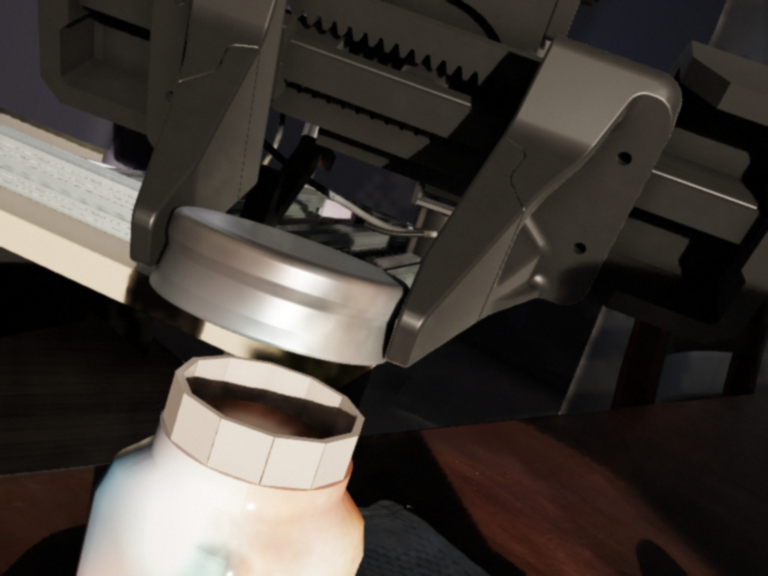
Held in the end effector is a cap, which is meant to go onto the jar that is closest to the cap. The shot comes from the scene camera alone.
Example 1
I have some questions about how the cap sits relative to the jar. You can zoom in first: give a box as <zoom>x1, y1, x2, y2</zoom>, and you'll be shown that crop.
<zoom>20, 146, 450, 576</zoom>
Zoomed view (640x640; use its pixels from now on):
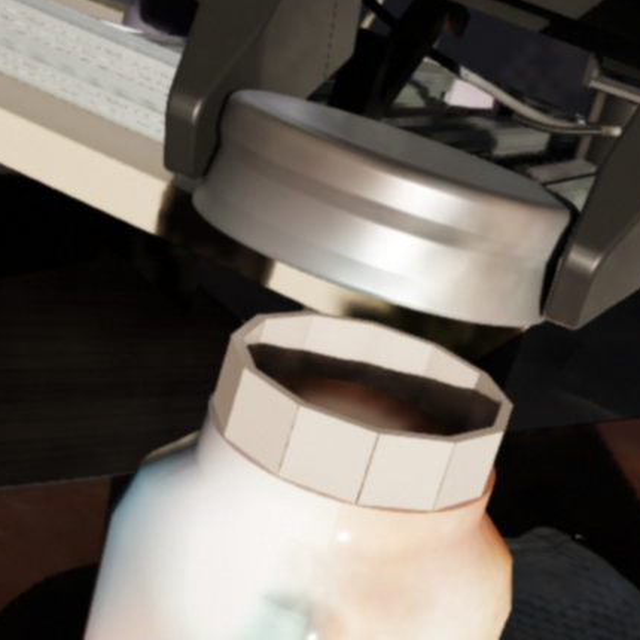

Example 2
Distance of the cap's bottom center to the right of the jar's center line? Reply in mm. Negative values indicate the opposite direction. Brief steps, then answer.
Bottom at (374, 255), jar at (375, 370)
Gap along the axis ≈ 16.7 mm
Pushed straight on, it lands at (333, 386)
Its miss has a component of 35.7 px to the left
Scale that way ≈ 8.33 px/mm
Offset = 35.7 / 8.33 = 4.3 mm
Answer: -4.3

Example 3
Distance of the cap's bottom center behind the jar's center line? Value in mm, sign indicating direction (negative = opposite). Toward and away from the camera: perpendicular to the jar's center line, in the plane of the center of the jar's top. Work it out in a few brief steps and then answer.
Bottom at (374, 255), jar at (375, 370)
Gap along the axis ≈ 16.7 mm
Pushed straight on, it lands at (333, 386)
Its miss has a component of 27.0 px toward the viewer
Scale that way ≈ 3.09 px/mm
Offset = 27.0 / 3.09 = 8.7 mm
Answer: -8.7

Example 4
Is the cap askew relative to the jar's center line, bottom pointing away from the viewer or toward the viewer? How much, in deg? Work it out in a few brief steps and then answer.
Bottom at (374, 255)
10 mm back along its center line: (403, 173)
If it were straight, that would be at (400, 173)
The difference has a component of 1.5 px away from the viewer
At about 1.79 px/mm, that's 1.5 / 1.79 = 0.8 mm
Its tail end leans asin(0.8 / 10) = 5° that way, so its bottom points toward the viewer
Answer: toward, 5 degrees

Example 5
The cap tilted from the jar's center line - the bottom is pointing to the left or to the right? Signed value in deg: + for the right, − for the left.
-2

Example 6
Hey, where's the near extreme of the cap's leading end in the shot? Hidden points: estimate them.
(359, 294)

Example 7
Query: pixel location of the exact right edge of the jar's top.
(513, 411)

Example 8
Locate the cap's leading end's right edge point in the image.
(547, 313)

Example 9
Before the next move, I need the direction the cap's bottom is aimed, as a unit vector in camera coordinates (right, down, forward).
[-0.34, 0.93, 0.11]
